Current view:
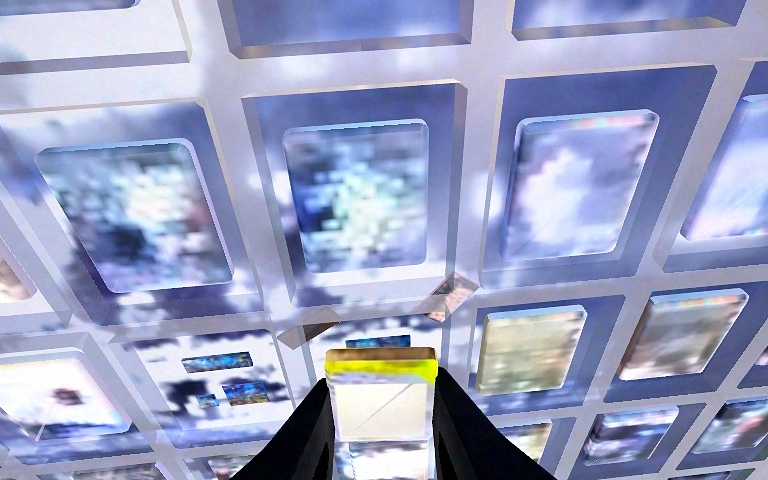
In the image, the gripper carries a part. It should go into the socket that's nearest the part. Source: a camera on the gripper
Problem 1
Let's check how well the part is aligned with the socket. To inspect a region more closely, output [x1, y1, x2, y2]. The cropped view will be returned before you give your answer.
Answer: [240, 180, 540, 480]
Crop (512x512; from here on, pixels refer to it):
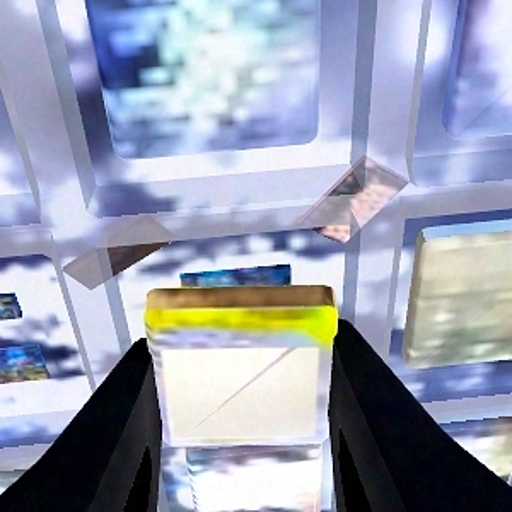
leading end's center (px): (243, 355)
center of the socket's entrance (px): (238, 340)
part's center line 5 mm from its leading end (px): (243, 384)
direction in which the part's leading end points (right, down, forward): [0.00, -0.56, 0.83]
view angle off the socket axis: 54°
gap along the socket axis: 3.2 mm
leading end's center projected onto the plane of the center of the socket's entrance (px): (241, 337)
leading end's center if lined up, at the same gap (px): (239, 358)
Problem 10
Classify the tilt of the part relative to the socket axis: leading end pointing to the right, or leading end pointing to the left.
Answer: right
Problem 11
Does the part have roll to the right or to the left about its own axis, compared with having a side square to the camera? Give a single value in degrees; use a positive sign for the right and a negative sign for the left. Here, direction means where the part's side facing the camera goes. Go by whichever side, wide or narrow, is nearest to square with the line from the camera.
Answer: -1
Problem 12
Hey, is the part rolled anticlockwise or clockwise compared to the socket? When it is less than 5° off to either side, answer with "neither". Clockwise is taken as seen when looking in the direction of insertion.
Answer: neither
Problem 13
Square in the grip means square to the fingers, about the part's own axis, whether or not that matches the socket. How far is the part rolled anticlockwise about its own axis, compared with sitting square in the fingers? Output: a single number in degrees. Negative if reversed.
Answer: 0
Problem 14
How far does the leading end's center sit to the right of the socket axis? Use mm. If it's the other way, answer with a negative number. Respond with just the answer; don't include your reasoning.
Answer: 0.6
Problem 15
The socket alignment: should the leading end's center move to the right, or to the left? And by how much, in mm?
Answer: 0.6 mm left
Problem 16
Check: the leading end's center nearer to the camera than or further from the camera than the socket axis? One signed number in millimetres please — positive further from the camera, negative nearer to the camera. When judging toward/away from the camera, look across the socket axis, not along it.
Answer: -0.6
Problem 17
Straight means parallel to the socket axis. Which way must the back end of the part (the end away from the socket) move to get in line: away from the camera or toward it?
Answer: Away from the camera
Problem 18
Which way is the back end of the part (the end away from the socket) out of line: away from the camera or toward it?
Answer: Toward it
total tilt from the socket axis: 5°
